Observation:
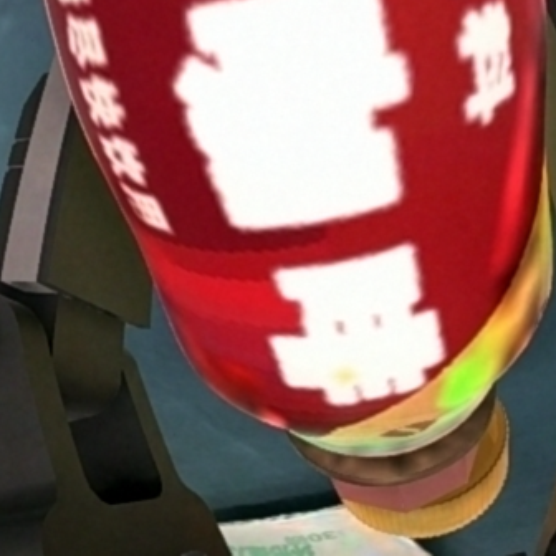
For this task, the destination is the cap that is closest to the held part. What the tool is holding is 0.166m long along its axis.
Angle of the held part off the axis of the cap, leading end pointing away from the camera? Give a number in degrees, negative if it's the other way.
0
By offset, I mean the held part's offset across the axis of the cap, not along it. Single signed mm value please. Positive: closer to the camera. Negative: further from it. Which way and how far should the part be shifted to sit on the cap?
-3
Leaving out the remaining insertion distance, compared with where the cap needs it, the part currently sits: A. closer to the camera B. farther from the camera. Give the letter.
A
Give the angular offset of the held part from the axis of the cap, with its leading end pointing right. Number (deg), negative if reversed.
0
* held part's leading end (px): (400, 445)
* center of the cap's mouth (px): (413, 431)
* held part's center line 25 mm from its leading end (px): (381, 368)
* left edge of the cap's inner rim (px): (331, 448)
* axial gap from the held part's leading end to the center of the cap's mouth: 1 mm
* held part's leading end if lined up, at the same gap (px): (412, 428)
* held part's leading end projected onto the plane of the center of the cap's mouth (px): (401, 449)
